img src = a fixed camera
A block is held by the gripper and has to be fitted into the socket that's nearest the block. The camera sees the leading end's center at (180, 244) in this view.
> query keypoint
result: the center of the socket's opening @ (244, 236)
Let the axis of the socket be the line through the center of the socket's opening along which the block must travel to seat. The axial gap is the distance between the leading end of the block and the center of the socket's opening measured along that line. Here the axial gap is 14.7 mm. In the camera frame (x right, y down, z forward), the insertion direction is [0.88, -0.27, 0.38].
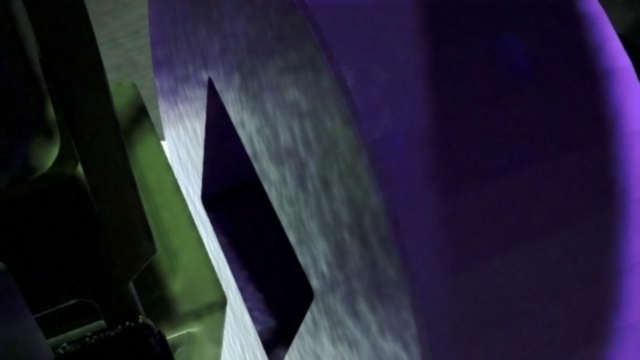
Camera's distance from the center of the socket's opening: 14.5 cm
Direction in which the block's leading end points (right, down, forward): [0.88, -0.28, 0.37]
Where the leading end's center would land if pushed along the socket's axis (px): (242, 224)

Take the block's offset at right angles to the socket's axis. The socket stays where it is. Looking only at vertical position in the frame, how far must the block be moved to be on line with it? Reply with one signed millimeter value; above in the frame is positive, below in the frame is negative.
-3 mm

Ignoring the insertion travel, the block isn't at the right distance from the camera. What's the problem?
It's too close to the camera.

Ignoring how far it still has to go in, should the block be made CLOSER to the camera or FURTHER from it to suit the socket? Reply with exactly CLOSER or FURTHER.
FURTHER

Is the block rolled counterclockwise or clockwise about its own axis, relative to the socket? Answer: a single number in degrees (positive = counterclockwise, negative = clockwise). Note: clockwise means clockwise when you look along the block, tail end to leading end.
2

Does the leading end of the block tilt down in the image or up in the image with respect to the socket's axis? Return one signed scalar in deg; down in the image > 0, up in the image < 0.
-1
